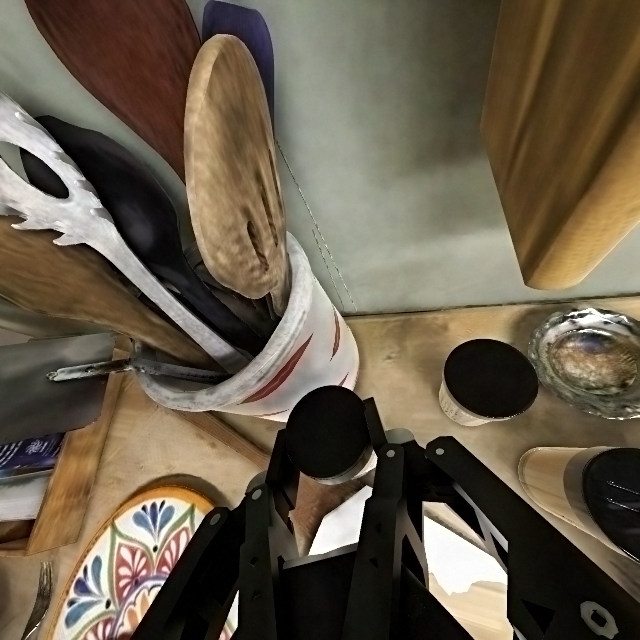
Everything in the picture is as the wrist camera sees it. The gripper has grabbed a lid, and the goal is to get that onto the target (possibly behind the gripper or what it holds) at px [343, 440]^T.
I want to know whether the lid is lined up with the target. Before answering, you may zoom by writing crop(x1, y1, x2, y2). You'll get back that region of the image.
crop(290, 370, 430, 510)
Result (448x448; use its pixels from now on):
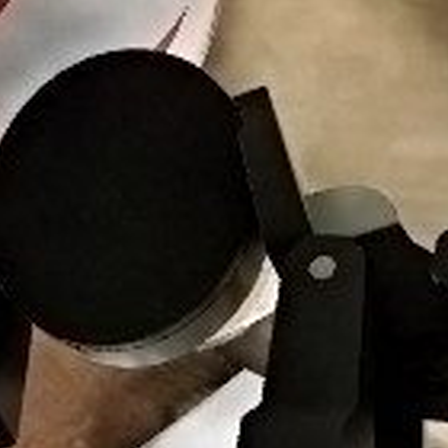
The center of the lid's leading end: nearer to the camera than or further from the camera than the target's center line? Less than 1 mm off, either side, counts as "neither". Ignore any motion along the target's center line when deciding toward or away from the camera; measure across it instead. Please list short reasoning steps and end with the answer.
Leading end at [136, 205], target at [171, 224]
Gap along the axis ≈ 35.0 mm
Pushed straight on, it lands at [184, 210]
Its miss has a component of 13.2 px nearer to the camera
Scale that way ≈ 4.4 px/mm
Offset = 13.2 / 4.4 = 3.0 mm
So: Nearer
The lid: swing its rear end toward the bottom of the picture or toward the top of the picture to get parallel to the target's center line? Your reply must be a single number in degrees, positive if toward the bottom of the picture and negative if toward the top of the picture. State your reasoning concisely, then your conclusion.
Leading end at [136, 205]
10 mm back along its center line: [117, 185]
If it were straight, that would be at [118, 203]
The difference has a component of 18.4 px toward the top of the picture
At about 6.21 px/mm, that's 18.4 / 6.21 = 3.0 mm
Its rear end leans asin(3.0 / 10) = 17° that way, so its leading end points toward the bottom of the picture
So: +17
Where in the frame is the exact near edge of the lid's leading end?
[274, 211]
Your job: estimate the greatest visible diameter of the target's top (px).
233 px
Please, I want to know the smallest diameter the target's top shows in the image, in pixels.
202 px
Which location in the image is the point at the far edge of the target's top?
[73, 217]
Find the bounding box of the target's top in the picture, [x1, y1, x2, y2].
[73, 115, 276, 347]
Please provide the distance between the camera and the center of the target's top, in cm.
19.9 cm
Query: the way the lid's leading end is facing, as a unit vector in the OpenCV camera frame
[0.37, 0.66, 0.66]
